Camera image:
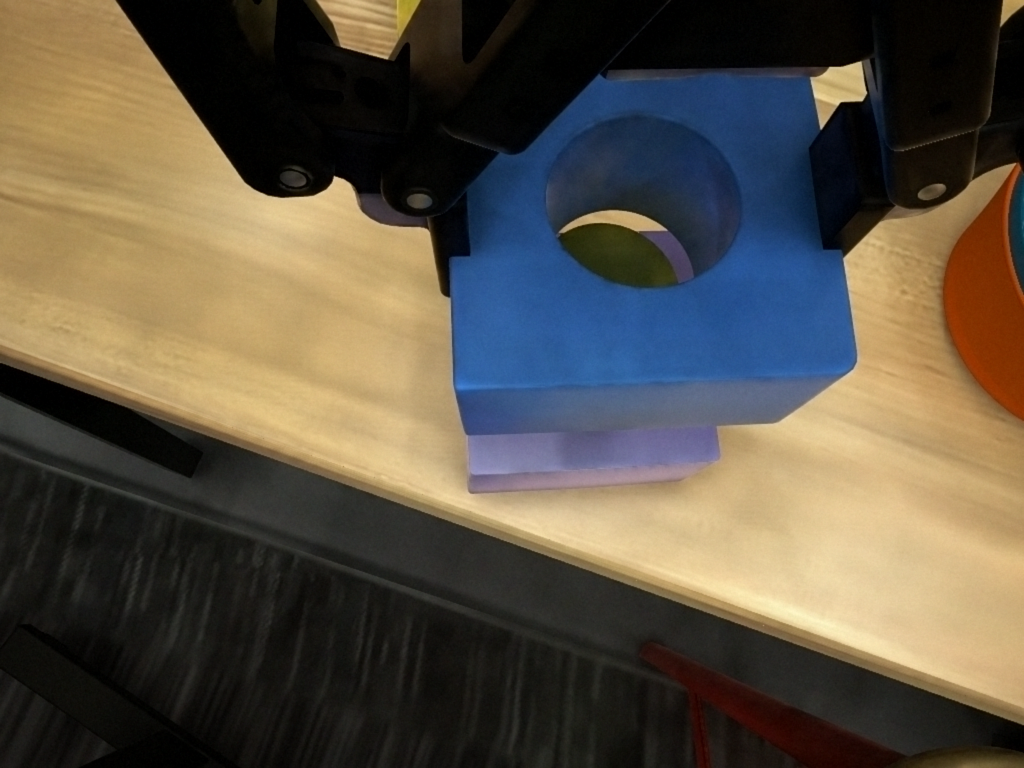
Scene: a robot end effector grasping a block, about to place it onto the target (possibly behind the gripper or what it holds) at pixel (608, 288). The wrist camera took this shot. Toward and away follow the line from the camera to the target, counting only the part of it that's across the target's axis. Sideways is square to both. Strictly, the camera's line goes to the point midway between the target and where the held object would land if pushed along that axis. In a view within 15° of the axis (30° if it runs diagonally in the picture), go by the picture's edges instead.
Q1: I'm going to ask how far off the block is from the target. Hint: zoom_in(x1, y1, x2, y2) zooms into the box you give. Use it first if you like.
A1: zoom_in(370, 50, 890, 570)
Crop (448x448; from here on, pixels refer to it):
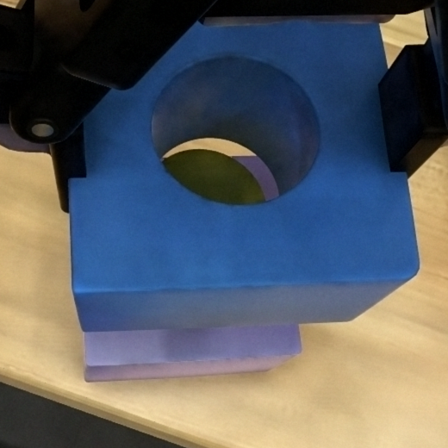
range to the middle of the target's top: 19.0 cm
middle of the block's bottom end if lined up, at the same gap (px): [212, 192]
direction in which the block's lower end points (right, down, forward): [-0.01, 0.28, 0.96]
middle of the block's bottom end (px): [210, 197]

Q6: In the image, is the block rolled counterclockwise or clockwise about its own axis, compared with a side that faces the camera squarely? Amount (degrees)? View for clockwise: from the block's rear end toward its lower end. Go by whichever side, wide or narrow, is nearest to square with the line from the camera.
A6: counterclockwise, 22°
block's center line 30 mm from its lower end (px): [228, 144]

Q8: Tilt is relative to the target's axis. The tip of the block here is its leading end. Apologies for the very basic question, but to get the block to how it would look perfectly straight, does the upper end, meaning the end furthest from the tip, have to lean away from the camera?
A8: Yes

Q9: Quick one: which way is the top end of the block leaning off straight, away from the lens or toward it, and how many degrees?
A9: Toward the lens, 2°

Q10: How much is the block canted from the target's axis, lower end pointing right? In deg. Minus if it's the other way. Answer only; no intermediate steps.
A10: 4
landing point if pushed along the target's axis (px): [204, 210]
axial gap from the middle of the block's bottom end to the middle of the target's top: 8.8 mm
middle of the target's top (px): [205, 205]

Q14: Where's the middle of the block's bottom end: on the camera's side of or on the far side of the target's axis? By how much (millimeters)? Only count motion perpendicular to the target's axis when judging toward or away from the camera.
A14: camera's side, 1.7 mm

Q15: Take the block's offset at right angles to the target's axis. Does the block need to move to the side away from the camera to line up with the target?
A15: Yes
